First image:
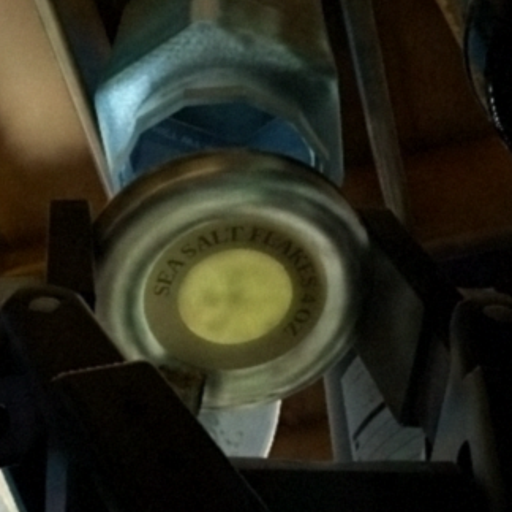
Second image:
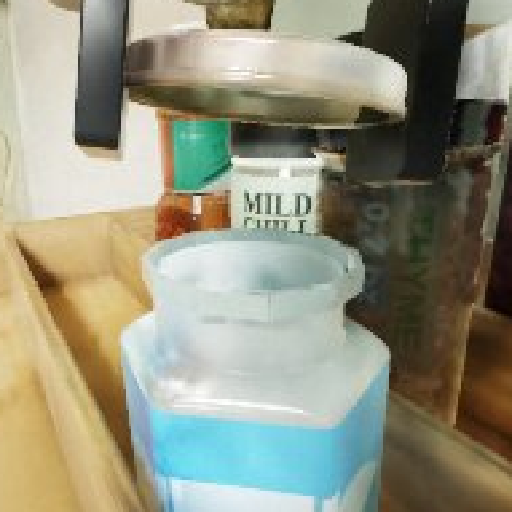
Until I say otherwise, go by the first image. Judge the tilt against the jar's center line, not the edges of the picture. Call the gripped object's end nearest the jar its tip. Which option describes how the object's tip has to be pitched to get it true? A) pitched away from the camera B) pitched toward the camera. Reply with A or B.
B

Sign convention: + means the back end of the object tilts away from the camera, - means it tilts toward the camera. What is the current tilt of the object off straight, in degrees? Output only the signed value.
-3

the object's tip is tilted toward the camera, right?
no

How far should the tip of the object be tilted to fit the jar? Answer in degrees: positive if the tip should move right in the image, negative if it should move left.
+10°

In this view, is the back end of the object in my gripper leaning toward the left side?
No
